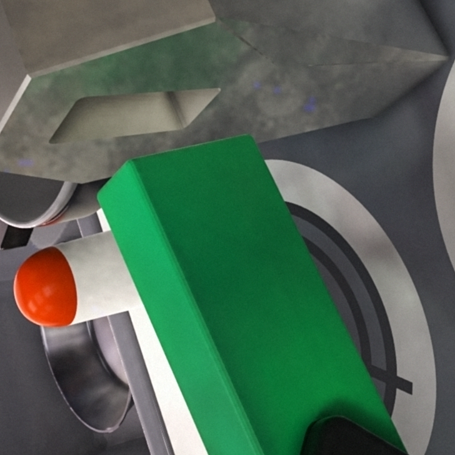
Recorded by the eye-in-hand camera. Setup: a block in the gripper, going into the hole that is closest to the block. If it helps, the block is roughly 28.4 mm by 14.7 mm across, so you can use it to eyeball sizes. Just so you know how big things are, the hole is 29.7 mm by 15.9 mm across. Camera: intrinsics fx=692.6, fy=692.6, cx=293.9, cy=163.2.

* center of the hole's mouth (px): (138, 115)
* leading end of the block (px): (175, 160)
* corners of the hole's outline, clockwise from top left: (78, 97), (223, 87), (184, 129), (46, 144)
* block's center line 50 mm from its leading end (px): (294, 417)
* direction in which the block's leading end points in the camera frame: [-0.44, -0.88, 0.19]
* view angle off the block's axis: 74.4°
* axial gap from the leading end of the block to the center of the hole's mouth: 10 mm
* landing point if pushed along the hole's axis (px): (157, 115)

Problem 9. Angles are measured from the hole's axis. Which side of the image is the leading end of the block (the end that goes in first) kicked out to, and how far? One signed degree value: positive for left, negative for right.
2.4°

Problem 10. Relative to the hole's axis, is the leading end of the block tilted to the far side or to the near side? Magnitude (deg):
near side, 3.3°

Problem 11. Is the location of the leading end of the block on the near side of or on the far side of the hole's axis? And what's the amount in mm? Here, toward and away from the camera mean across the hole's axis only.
far side, 3 mm

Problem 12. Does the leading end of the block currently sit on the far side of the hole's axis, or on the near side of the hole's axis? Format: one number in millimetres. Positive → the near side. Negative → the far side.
-3
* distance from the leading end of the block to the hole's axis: 5 mm
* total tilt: 4.1°
